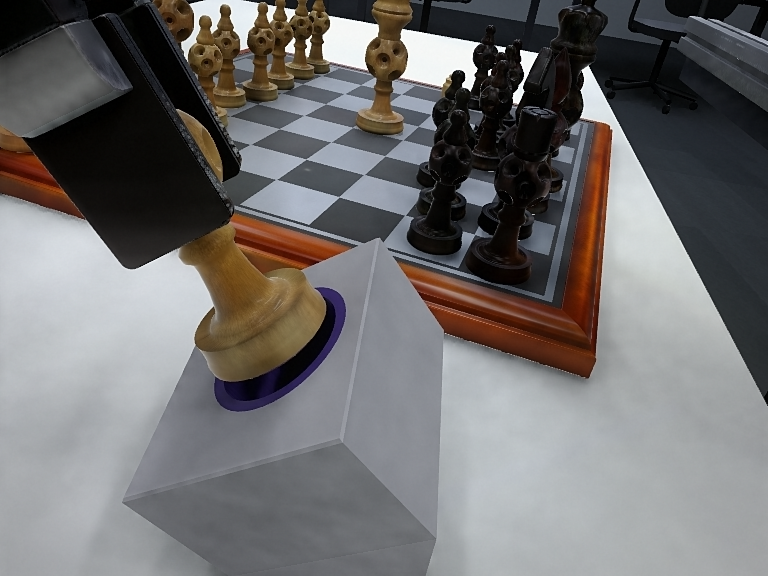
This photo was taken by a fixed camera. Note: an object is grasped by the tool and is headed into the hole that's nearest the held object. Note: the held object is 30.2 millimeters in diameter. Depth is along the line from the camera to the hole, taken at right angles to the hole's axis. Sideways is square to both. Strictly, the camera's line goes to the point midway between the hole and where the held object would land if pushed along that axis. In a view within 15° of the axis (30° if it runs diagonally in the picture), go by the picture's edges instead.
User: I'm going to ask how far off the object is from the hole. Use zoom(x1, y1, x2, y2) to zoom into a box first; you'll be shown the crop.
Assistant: zoom(130, 220, 380, 470)
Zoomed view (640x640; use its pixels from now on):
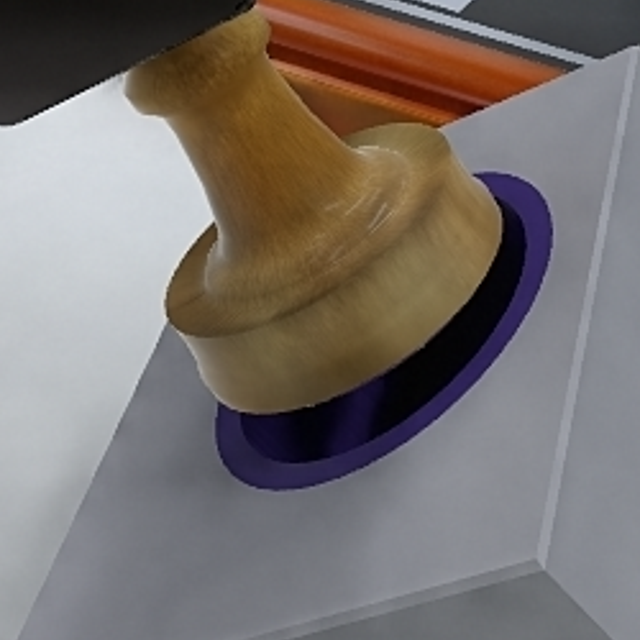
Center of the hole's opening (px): (380, 319)
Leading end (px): (360, 299)
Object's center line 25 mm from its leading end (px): (207, 80)
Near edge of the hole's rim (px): (444, 388)
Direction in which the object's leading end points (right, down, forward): [0.42, 0.77, 0.48]
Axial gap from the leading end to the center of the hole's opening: 4.2 mm
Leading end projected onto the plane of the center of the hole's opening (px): (387, 328)
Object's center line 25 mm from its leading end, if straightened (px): (178, 103)
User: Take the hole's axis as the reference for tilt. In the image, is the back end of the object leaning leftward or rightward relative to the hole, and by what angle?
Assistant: Rightward, 7°
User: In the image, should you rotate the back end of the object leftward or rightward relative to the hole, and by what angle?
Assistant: Leftward, 7°
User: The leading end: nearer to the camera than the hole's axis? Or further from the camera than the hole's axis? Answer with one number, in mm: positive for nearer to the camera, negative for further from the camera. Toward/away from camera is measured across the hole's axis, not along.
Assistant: 2.1
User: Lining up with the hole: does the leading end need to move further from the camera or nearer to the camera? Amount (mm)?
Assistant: Further, 2.1 mm
